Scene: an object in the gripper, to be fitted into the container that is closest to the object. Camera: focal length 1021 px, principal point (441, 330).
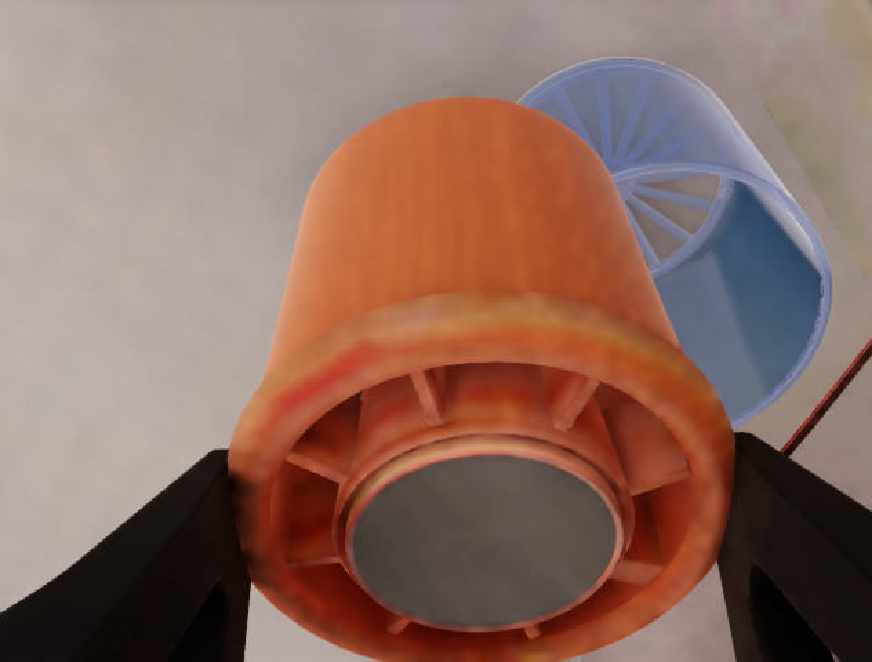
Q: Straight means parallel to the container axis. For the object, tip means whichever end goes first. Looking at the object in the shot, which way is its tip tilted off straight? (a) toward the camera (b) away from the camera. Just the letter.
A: a

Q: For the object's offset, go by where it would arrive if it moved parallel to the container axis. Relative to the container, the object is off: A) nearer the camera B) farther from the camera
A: A

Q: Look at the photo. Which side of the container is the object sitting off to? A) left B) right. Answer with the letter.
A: A
